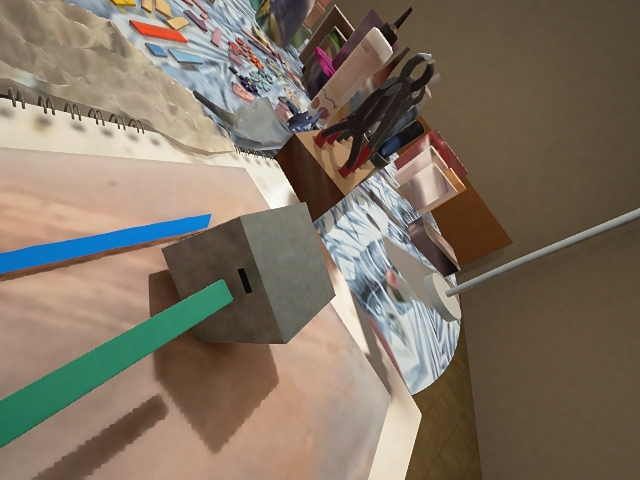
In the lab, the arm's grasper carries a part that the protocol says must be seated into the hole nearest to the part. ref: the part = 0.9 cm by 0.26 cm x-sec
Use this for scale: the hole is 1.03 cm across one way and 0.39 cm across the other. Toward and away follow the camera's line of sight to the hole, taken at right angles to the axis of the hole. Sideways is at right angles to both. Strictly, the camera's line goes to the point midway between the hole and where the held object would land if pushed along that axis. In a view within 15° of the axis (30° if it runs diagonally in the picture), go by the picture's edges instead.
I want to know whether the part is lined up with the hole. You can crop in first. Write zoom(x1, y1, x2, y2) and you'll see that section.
zoom(160, 220, 280, 340)
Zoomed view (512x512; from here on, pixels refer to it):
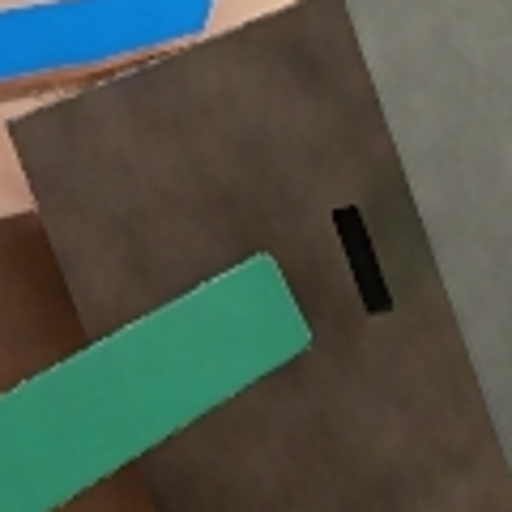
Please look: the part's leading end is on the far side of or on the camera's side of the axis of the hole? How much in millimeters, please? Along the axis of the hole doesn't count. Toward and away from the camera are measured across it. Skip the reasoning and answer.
Far side, 2 mm
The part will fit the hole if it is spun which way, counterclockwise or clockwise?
clockwise
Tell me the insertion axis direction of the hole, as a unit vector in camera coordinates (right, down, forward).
[0.50, -0.24, 0.83]
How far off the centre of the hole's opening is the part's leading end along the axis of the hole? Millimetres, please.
6 mm
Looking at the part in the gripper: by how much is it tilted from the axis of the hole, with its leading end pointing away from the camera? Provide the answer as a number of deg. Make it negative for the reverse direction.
-10
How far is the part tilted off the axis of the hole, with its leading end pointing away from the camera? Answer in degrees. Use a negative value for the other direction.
-10
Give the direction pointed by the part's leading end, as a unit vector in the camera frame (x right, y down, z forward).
[0.59, -0.36, 0.72]
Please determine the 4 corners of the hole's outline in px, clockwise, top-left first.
(329, 210), (357, 203), (396, 311), (367, 315)
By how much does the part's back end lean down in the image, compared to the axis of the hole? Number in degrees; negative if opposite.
4
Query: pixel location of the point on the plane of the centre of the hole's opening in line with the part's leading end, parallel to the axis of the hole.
(346, 268)
